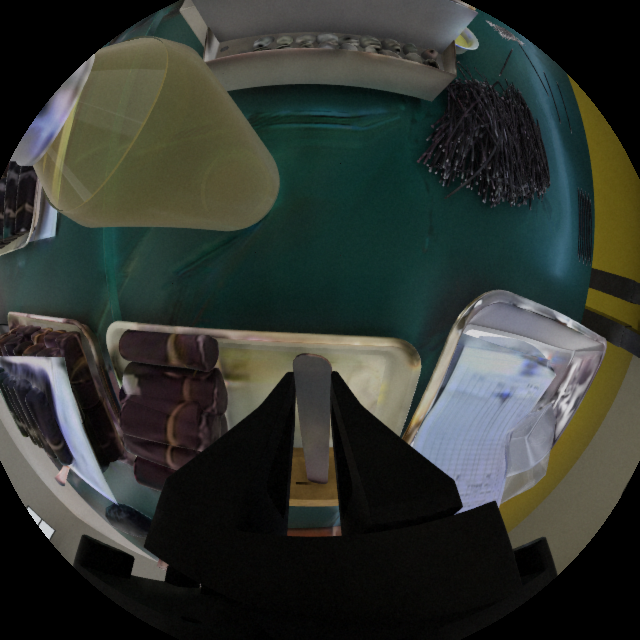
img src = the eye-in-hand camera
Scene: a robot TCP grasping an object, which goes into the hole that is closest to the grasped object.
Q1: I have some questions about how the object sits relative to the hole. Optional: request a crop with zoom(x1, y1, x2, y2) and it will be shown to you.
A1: zoom(260, 410, 360, 510)
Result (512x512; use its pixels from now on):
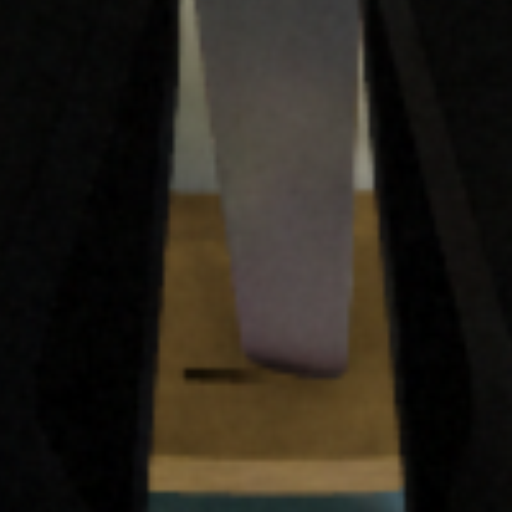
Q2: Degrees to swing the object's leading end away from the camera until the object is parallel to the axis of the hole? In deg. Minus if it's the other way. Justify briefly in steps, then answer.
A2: Leading end at [295, 373]
50 mm back along its center line: [289, 254]
If it were straight, that would be at [292, 274]
The difference has a component of 20.4 px farther from the camera
At about 6.41 px/mm, that's 20.4 / 6.41 = 3.2 mm
Its back end leans asin(3.2 / 50) = 4° that way, so its leading end points closer to the camera
Final answer: 4
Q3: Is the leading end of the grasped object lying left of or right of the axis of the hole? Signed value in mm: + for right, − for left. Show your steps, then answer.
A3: Leading end at [295, 373], hole at [238, 375]
Gap along the axis ≈ 1.2 mm
Pushed straight in, it lands at [295, 375]
Its miss has a component of 57.4 px right
Scale that way ≈ 5.86 px/mm
Offset = 57.4 / 5.86 = 9.8 mm
Final answer: 9.8
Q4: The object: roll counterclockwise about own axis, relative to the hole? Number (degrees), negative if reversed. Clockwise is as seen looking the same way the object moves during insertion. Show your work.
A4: Across its leading end, its midline runs from [262, 367] to [329, 379]
Matched to the hole, that would run from [261, 373] to [330, 372]
So it's rolled about 12° clockwise
Final answer: -12
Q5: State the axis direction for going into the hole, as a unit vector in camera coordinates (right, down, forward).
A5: [0.00, 0.82, 0.57]
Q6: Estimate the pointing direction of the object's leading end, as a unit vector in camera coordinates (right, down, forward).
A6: [0.01, 0.86, 0.52]
